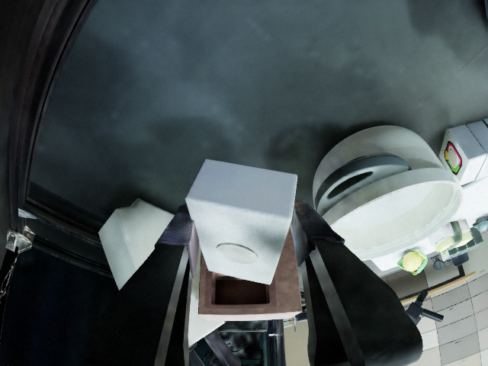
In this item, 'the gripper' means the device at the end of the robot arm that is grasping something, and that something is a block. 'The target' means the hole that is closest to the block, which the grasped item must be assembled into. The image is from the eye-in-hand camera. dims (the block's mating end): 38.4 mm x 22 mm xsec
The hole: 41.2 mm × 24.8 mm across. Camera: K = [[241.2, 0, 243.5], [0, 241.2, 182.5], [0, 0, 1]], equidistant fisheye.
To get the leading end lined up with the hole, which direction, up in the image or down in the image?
Down

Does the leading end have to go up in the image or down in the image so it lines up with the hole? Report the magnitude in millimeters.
9.2 mm down

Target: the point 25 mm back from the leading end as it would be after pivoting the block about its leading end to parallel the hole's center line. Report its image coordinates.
[242, 246]

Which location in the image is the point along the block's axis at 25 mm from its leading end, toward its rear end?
[243, 243]

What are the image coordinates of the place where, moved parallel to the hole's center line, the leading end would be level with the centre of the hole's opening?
[243, 275]

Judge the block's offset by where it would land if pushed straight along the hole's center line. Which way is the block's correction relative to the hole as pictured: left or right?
Left

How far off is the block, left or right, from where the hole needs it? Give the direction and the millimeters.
2.0 mm right

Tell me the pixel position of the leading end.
[243, 262]

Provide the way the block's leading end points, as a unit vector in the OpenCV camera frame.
[0.00, 0.66, 0.75]

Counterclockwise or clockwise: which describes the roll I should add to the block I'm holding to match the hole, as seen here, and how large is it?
Counterclockwise, 15°.

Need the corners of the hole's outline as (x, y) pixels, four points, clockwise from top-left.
[212, 271], [268, 271], [270, 303], [211, 304]

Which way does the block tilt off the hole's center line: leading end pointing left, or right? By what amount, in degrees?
0°

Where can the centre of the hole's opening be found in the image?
[240, 288]

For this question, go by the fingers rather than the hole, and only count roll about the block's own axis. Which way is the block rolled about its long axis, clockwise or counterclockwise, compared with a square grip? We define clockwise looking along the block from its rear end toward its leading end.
Clockwise

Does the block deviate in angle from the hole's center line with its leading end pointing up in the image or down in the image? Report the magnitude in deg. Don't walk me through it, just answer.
4° down

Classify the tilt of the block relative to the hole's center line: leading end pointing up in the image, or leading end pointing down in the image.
Down

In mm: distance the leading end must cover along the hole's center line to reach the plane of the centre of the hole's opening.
Hard to tell when looking along the axis: about 29 to 47 mm. A side view would settle it.
